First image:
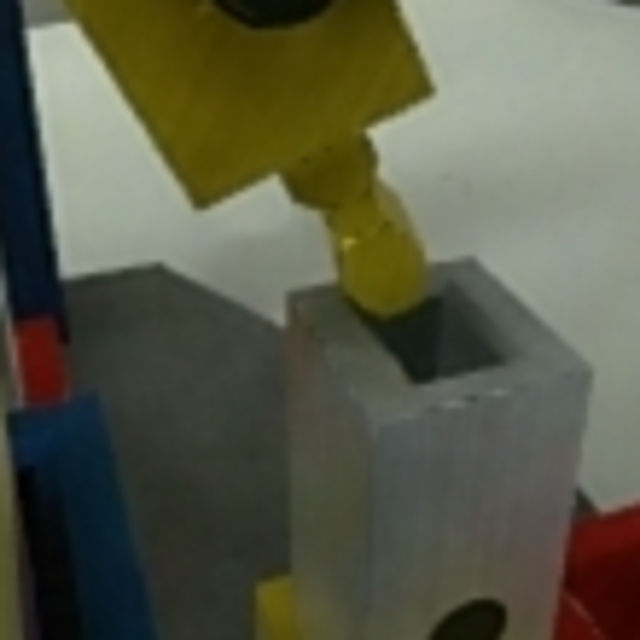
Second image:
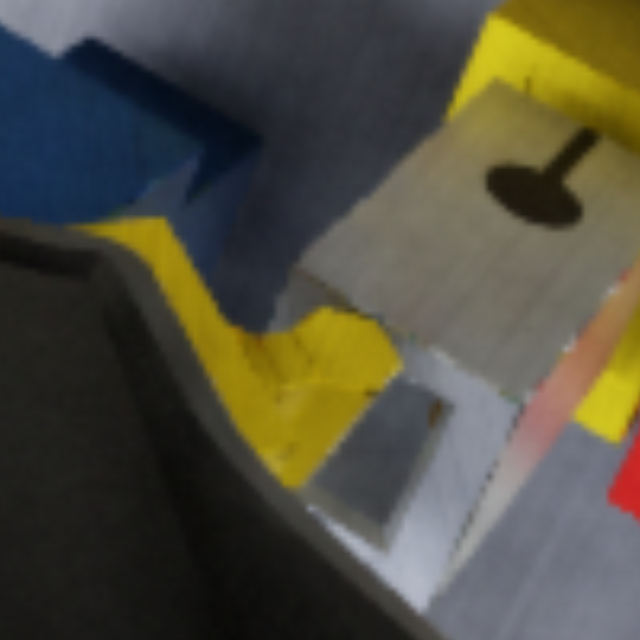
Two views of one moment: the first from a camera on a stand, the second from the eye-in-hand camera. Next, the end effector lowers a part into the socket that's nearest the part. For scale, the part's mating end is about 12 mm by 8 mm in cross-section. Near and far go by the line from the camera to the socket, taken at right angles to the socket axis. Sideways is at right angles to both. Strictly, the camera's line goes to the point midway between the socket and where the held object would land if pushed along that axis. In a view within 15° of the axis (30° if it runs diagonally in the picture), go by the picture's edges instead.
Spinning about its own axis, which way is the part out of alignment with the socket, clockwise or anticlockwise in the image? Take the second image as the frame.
It's out clockwise.
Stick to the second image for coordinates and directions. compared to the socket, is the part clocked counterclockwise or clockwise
clockwise
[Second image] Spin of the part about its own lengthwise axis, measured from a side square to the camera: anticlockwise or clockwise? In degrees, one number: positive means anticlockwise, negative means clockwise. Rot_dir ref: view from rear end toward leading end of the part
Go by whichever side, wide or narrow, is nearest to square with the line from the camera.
31
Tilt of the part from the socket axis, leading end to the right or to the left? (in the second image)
right
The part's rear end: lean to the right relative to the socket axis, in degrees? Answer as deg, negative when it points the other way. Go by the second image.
-26
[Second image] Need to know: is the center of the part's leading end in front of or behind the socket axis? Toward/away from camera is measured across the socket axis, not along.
in front
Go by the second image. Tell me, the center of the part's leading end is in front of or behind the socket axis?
in front
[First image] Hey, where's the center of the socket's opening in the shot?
[431, 326]
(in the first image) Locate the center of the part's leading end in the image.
[391, 277]
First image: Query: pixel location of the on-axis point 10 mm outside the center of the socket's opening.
[437, 228]
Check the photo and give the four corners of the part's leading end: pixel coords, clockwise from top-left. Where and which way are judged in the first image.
[355, 258], [403, 235], [431, 298], [377, 324]
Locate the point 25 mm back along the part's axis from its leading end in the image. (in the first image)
[272, 49]
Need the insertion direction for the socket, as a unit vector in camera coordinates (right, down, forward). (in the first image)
[-0.03, 0.90, 0.43]
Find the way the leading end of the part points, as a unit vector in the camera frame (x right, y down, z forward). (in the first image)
[0.39, 0.78, 0.48]
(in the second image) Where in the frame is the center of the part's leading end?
[352, 390]
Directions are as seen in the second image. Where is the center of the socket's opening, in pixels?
[357, 442]
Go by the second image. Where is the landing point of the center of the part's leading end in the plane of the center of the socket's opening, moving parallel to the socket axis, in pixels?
[365, 376]
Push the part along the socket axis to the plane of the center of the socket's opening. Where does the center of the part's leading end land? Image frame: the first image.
[390, 299]
